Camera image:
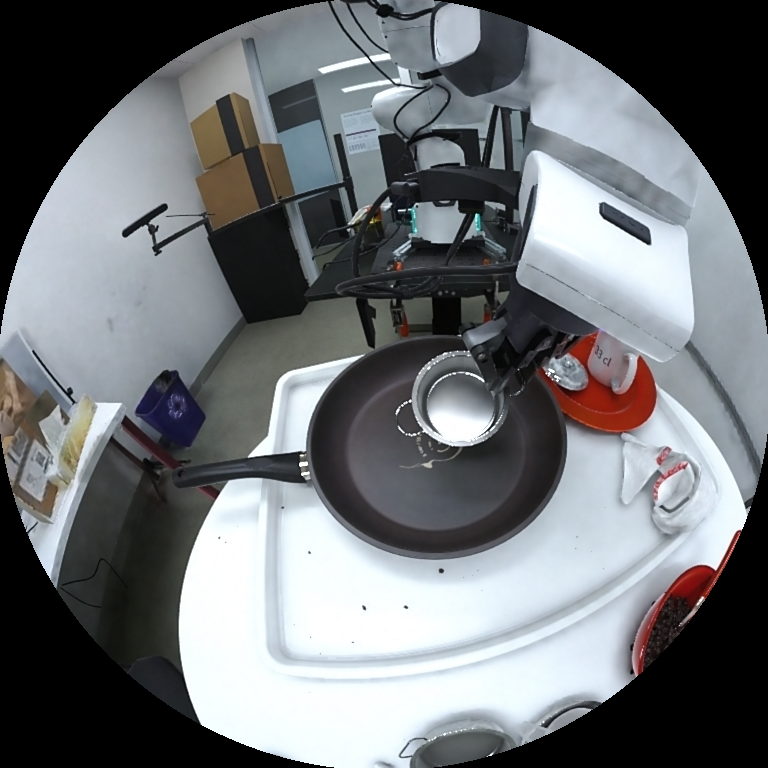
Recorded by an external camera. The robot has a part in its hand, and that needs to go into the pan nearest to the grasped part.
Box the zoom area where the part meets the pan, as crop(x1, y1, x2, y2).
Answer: crop(240, 160, 680, 600)
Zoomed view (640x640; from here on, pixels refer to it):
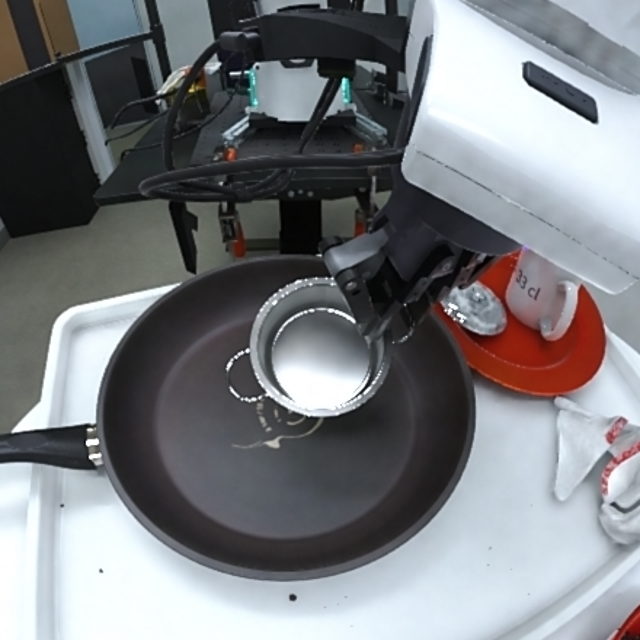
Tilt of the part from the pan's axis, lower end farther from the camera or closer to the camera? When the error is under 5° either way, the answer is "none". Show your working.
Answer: If it were straight, the part would be seen about 39° from end-on
It's seen about 16° from end-on
Its rear end leans 39 - 16 = 23° closer to the camera, so its lower end points farther from the camera
=> farther
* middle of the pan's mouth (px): [285, 373]
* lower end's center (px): [321, 356]
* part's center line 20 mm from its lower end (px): [321, 348]
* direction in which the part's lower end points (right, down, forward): [0.26, 0.34, 0.90]
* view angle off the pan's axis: 36°
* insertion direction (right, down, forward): [0.17, 0.68, 0.71]
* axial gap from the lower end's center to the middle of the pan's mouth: 21.5 mm
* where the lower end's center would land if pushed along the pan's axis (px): [319, 373]
